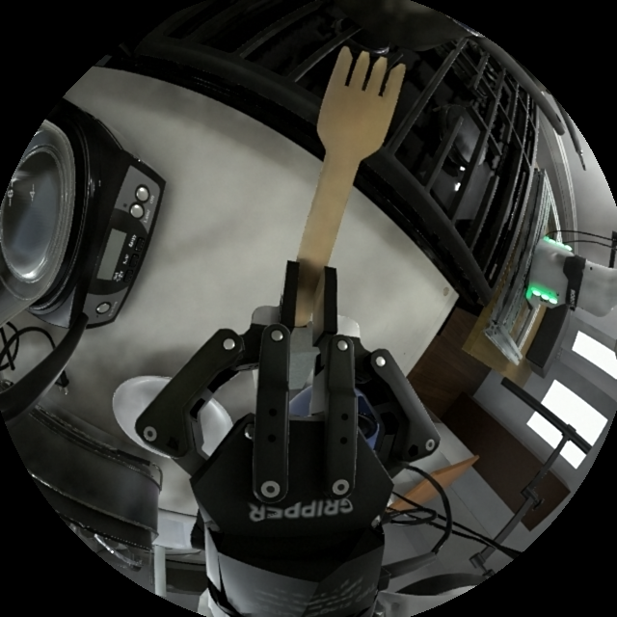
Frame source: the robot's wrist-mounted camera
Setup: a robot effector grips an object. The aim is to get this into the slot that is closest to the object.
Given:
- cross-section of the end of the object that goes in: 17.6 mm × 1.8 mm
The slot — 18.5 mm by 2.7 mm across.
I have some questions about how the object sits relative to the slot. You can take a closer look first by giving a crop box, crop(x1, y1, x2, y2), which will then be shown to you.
crop(230, 250, 330, 350)
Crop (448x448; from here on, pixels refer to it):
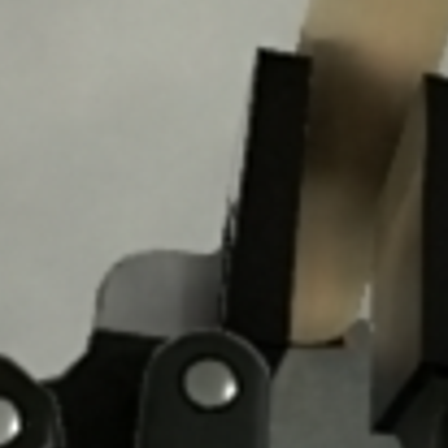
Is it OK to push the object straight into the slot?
Not yet. Roll the object 20° anticlockwise, as seen from its rear end. Then push it straight in.
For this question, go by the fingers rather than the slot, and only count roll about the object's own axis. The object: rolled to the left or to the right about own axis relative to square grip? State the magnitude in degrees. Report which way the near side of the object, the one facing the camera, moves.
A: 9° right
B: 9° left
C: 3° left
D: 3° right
B
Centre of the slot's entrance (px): [287, 341]
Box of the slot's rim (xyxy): [227, 334, 346, 347]
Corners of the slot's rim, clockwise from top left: [227, 334], [343, 334], [346, 347], [229, 347]
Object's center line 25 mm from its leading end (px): [321, 219]
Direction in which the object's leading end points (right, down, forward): [-0.23, 0.69, 0.68]
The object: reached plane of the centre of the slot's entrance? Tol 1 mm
Yes
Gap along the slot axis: 0.0007 m
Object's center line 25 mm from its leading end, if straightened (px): [324, 218]
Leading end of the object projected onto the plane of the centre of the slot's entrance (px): [287, 340]
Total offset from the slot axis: 0.0002 m
